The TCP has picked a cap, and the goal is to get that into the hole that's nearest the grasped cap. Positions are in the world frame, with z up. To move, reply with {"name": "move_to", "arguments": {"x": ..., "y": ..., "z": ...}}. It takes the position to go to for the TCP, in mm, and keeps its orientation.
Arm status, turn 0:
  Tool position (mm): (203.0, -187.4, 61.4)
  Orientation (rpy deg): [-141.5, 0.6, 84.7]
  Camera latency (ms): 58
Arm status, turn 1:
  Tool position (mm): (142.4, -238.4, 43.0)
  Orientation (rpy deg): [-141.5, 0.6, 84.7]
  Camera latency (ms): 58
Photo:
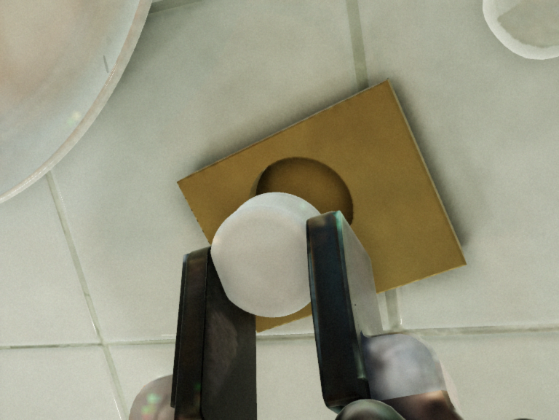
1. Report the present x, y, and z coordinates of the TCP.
(142.4, -238.4, 43.0)
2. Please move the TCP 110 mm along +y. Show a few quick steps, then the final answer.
Now at (142.4, -238.4, 43.0)
Move by (0.0, 110.0, 0.0)
x: 142.4 + 0.0 = 142.4
y: -238.4 + 110.0 = -128.4
z: 43.0 + 0.0 = 43.0
Answer: {"name": "move_to", "arguments": {"x": 142.4, "y": -128.4, "z": 43.0}}
